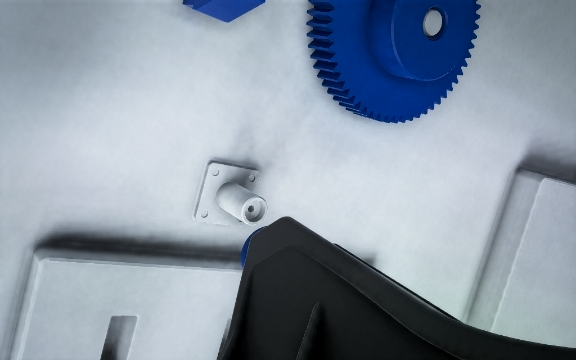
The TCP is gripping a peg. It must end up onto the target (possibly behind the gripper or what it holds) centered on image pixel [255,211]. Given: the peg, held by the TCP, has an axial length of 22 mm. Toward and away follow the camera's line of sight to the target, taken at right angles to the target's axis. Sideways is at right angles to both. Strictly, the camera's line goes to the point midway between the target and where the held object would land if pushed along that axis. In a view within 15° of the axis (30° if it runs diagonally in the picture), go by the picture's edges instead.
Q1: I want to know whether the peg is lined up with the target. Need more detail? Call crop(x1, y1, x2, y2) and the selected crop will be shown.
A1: crop(160, 170, 330, 340)
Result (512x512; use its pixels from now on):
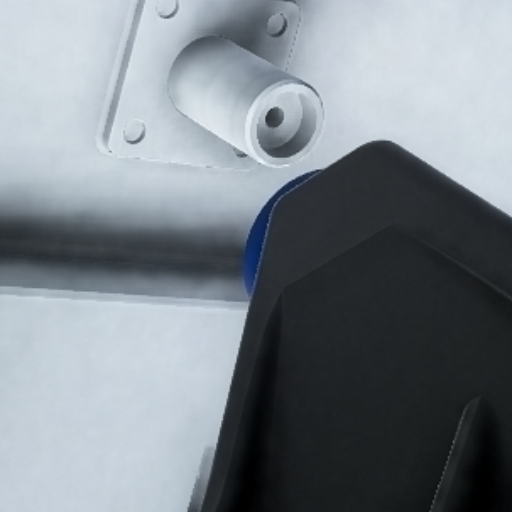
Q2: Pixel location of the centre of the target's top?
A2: (287, 124)
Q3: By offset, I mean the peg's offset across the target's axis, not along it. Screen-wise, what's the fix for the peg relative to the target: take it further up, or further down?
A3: Take it further up on the screen.
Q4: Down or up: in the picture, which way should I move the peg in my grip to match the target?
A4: up
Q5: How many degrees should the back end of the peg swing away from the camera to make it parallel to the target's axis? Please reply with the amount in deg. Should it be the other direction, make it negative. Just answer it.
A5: 6.0
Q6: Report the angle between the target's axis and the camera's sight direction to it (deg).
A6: 36.5
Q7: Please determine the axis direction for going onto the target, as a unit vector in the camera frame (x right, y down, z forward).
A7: [-0.55, -0.26, 0.79]
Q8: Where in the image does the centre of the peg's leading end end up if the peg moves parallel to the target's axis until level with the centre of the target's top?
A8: (210, 178)
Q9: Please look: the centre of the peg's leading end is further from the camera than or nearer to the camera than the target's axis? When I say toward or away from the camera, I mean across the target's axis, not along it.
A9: Nearer
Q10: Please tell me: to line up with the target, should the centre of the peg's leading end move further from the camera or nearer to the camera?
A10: Further
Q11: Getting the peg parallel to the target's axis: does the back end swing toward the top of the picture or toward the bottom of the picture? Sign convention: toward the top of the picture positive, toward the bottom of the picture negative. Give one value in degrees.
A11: -2.3
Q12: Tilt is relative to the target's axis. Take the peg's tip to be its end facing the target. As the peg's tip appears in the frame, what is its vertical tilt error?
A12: Tip tilted down
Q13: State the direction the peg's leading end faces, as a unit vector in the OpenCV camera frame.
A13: [-0.50, -0.18, 0.84]
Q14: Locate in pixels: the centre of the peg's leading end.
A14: (319, 252)
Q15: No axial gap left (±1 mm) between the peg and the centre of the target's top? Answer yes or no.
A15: No
